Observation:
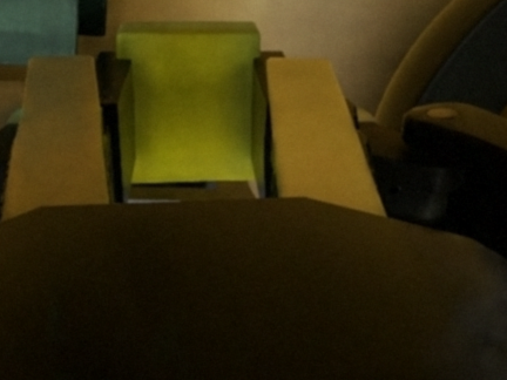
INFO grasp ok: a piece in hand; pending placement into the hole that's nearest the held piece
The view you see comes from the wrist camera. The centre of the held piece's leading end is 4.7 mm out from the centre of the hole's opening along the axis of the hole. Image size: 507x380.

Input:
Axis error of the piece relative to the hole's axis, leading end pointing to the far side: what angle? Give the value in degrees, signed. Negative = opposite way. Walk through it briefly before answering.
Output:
If it were straight, the piece would be seen about 69° from end-on
It's seen about 69° from end-on
Its rear end leans 69 - 69 = 0°
=> 0

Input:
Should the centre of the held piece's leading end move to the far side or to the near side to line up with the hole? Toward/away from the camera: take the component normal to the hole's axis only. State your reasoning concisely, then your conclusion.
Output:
Leading end at (189, 174), hole at (144, 174)
Gap along the axis ≈ 4.7 mm
Pushed straight in, it lands at (188, 194)
Its miss has a component of 16.7 px to the near side
Scale that way ≈ 1.65 px/mm
Offset = 16.7 / 1.65 = 10.1 mm
=> far side

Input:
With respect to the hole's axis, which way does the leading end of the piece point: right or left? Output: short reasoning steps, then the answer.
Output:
Leading end at (189, 174)
30 mm back along its center line: (187, 39)
If it were straight, that would be at (201, 39)
The difference has a component of 13.7 px left
At about 4.84 px/mm, that's 13.7 / 4.84 = 2.8 mm
Its rear end leans asin(2.8 / 30) = 5° that way, so its leading end points right
=> right

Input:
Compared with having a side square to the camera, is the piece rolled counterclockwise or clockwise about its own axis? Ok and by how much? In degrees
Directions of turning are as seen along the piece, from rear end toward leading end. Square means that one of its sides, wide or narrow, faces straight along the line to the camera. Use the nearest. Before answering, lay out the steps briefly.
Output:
Across its leading end, its midline runs from (125, 175) to (254, 173)
Square to the camera, that would run from (125, 175) to (254, 173)
So it's rolled about 0°
=> 0°

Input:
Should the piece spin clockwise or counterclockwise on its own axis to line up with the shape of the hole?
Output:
counterclockwise

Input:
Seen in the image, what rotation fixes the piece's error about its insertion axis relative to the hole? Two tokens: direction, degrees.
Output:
anticlockwise 8
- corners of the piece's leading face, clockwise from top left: (126, 165), (252, 163), (256, 183), (123, 185)
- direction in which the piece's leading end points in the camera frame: [0.00, 0.93, 0.36]
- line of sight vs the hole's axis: 69°
